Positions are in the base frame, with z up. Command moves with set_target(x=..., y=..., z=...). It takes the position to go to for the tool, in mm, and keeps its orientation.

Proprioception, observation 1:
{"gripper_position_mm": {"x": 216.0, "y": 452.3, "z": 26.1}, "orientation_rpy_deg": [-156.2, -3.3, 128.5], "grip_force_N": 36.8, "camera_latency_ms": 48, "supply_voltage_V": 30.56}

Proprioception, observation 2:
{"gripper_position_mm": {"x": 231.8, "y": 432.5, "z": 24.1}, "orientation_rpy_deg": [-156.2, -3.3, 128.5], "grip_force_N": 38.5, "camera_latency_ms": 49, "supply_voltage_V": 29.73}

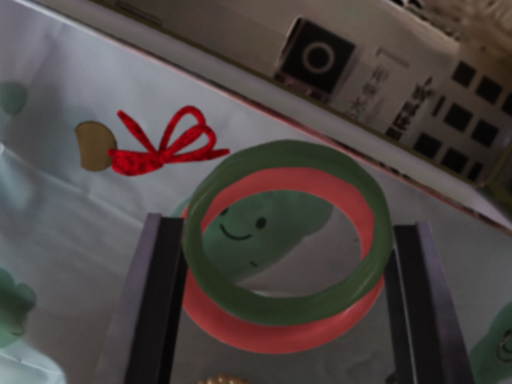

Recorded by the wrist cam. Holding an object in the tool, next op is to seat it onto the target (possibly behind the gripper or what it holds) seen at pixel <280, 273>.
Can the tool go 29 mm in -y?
set_target(x=231.8, y=403.5, z=24.1)
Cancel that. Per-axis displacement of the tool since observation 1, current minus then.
{"x": 15.8, "y": -19.8, "z": -2.0}
